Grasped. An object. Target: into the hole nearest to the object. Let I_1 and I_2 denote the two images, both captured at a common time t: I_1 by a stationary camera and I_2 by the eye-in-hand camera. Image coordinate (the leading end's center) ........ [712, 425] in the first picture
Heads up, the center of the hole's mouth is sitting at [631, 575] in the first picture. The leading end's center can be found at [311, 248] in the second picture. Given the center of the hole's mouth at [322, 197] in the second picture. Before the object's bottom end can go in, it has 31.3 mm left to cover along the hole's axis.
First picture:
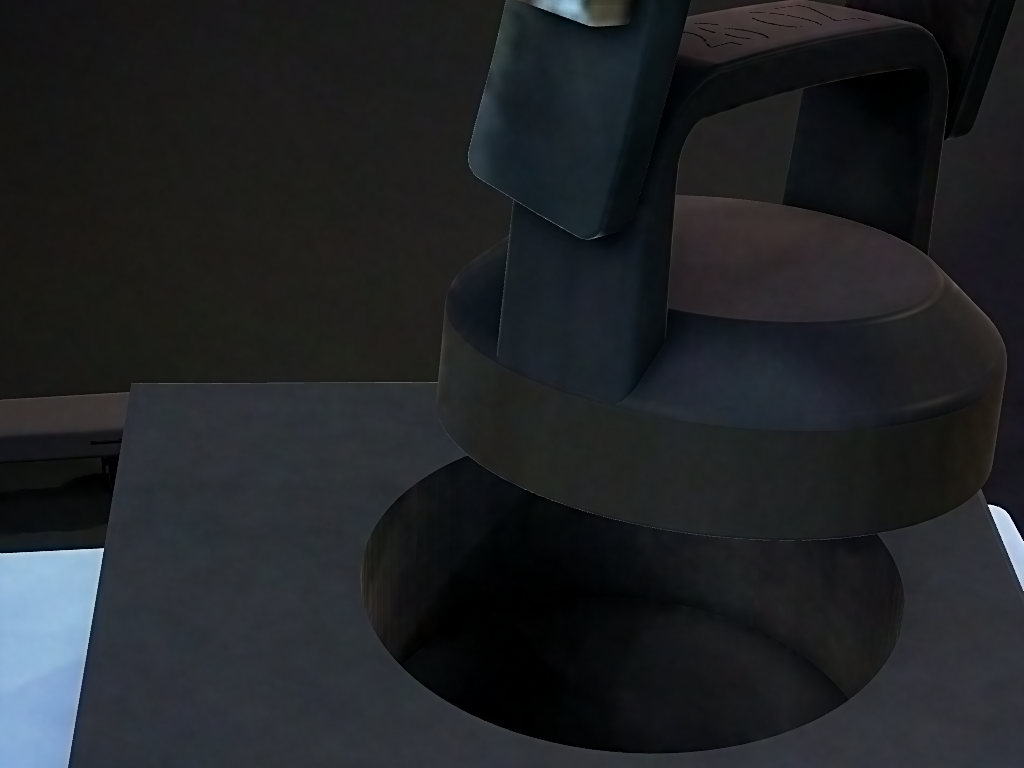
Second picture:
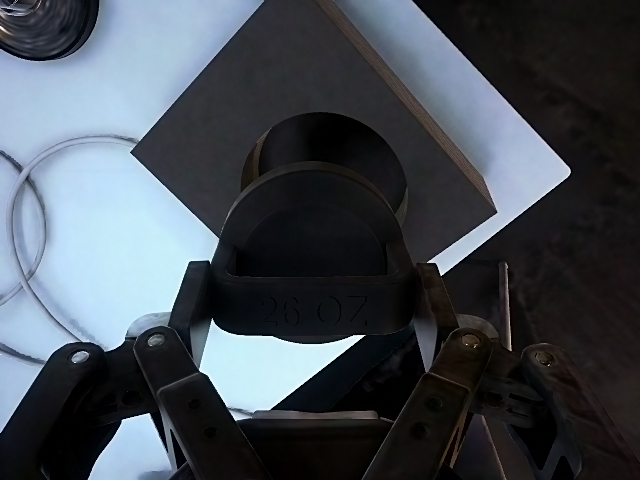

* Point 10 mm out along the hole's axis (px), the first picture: [635, 519]
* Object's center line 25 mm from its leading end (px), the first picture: [732, 251]
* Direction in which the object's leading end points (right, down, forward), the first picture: [-0.08, 0.93, 0.35]
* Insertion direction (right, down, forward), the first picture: [-0.03, 0.85, 0.52]
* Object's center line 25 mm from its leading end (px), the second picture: [312, 272]
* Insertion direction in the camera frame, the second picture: [0.15, -0.42, 0.89]
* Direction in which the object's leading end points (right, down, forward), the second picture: [-0.02, -0.35, 0.94]
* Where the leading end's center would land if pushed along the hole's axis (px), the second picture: [322, 220]
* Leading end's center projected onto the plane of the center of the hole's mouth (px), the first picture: [695, 608]
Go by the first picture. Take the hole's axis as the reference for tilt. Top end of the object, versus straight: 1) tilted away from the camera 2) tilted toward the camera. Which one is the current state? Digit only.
1
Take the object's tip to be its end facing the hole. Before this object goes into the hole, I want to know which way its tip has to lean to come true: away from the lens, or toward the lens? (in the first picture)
Away from the lens
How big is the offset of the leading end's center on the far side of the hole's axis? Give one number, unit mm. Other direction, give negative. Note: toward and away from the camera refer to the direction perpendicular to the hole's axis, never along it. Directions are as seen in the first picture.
-6.7
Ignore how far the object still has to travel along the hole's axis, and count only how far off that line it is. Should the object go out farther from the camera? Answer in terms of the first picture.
Yes
